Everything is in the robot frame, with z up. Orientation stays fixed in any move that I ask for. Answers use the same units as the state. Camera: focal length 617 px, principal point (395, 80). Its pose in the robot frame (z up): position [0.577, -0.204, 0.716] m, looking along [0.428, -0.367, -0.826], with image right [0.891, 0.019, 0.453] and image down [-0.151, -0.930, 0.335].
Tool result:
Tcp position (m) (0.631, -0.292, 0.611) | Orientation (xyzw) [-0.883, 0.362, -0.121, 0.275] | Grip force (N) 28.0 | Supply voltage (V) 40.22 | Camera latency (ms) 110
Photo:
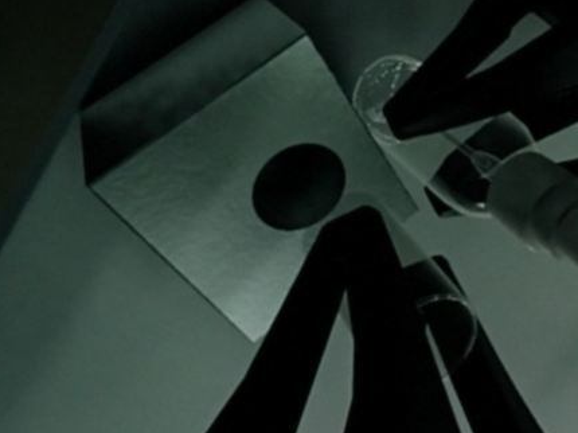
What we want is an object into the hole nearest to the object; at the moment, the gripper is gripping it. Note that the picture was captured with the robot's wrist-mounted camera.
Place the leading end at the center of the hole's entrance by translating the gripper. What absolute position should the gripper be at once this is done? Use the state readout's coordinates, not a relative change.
(0.627, -0.291, 0.587)

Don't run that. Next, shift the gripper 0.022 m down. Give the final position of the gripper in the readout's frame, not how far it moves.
(0.631, -0.292, 0.589)
